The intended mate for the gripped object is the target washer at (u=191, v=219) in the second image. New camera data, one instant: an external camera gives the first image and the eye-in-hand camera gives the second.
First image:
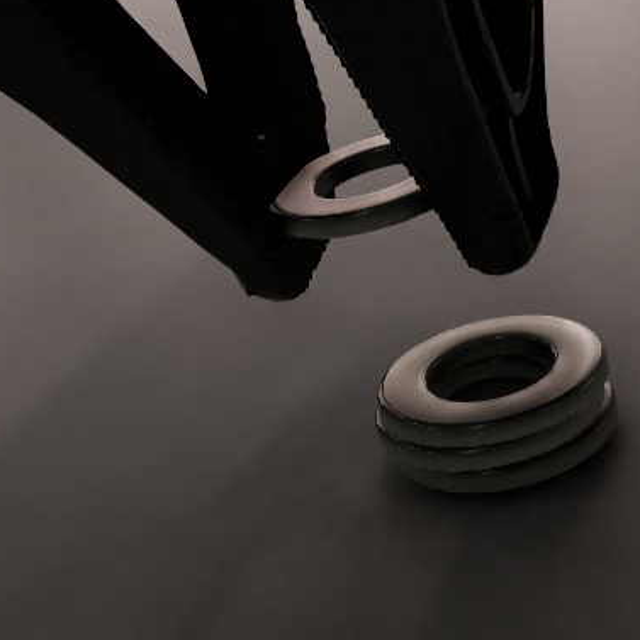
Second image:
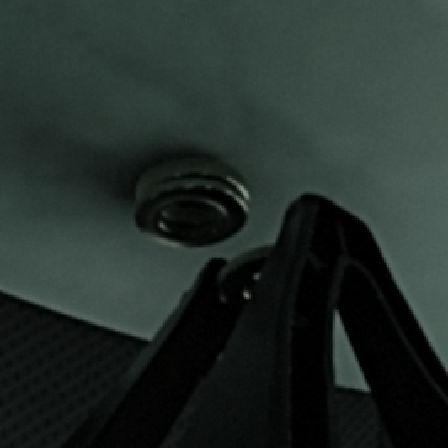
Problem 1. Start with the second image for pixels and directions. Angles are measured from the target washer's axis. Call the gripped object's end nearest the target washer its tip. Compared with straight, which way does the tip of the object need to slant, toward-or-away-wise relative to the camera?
Toward the camera
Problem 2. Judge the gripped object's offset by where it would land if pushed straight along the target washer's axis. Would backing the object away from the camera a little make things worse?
No
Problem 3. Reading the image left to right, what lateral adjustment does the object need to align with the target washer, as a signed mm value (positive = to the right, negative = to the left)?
-13.3 mm
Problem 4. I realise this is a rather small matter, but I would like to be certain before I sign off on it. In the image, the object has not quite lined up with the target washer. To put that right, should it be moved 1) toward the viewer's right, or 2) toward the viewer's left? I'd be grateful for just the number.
2
